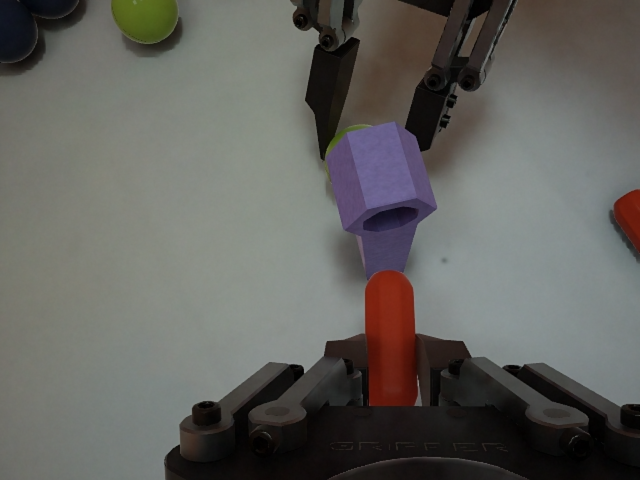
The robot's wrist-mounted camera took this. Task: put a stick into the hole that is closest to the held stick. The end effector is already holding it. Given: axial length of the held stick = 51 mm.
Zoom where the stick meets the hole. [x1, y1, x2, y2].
[230, 130, 580, 480]
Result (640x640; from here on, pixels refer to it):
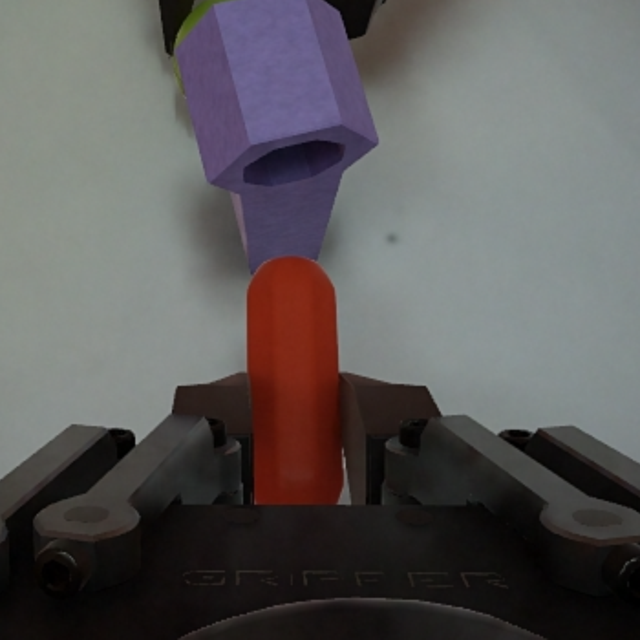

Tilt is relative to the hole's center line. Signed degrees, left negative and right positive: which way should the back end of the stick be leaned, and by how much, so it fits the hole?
+12°

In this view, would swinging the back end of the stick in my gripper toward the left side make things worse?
Yes

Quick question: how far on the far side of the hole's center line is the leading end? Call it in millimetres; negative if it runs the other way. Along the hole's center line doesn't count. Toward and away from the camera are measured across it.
12.8

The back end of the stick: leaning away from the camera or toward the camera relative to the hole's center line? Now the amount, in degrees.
8° toward

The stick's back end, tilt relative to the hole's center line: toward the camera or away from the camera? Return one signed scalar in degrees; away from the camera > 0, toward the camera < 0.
-8
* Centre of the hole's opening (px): (293, 164)
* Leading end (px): (289, 267)
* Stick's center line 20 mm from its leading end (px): (292, 361)
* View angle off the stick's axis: 67°
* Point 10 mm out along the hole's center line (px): (306, 210)
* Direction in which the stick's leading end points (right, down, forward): [0.02, -0.90, 0.44]
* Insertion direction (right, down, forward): [-0.21, -0.92, 0.34]
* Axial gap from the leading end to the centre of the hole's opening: 16.7 mm
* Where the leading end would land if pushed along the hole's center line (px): (269, 192)
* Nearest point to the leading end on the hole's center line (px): (315, 242)
